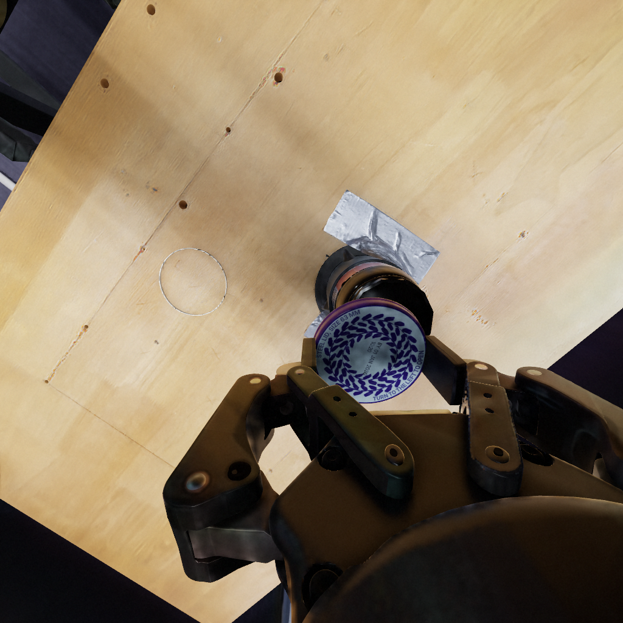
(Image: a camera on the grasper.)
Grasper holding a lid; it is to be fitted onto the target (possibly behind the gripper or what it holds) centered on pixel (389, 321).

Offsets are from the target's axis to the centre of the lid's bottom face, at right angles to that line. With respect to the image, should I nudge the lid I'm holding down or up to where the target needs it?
up
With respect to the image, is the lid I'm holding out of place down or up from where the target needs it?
down
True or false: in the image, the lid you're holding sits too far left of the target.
True
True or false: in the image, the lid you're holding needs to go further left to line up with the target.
False
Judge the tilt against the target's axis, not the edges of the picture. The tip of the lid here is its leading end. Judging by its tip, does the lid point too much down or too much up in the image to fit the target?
up
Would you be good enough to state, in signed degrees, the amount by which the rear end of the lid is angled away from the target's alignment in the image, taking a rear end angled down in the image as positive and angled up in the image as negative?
+7°
